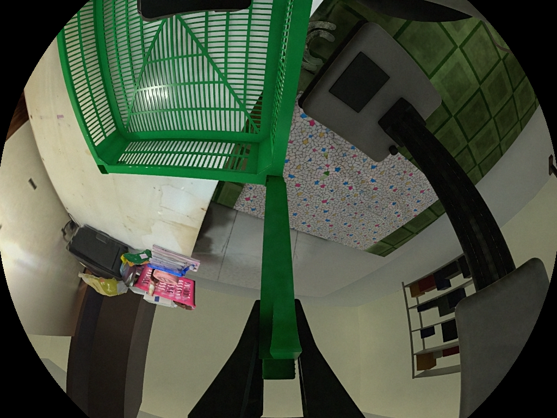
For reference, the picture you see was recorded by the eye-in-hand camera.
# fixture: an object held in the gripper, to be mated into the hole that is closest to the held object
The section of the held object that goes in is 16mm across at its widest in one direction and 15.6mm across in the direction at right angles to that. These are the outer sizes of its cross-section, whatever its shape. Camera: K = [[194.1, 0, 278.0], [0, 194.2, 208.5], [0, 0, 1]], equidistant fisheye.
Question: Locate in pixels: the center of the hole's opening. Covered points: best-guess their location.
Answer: (273, 181)

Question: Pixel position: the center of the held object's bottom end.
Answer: (276, 183)

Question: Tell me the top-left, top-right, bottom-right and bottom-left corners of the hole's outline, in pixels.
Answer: (266, 174), (281, 176), (279, 187), (265, 185)

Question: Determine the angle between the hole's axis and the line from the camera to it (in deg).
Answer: 42°

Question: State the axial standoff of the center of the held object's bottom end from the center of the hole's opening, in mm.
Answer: 3.1 mm

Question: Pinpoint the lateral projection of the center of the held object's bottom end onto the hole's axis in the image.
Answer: (272, 183)

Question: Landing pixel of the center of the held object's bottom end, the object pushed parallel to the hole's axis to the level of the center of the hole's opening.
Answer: (276, 181)

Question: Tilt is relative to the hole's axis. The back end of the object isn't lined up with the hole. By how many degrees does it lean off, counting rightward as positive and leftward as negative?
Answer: +3°

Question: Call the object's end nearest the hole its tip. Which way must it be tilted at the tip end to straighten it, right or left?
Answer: right

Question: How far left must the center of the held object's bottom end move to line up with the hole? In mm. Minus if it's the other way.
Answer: 3.9

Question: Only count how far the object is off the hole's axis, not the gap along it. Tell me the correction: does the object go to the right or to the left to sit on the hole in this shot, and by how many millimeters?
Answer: To the left, 3.9 millimeters

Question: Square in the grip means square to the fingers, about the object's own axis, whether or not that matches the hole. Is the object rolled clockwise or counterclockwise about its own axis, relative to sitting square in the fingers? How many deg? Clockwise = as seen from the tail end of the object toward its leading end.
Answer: Clockwise, 2°

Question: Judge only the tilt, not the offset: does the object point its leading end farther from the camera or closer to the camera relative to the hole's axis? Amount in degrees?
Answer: Farther, 10°

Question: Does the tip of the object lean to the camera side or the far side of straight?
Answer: It leans to the far side, by 10°.

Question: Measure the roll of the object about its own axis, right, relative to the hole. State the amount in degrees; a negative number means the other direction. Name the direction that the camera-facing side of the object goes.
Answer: -8
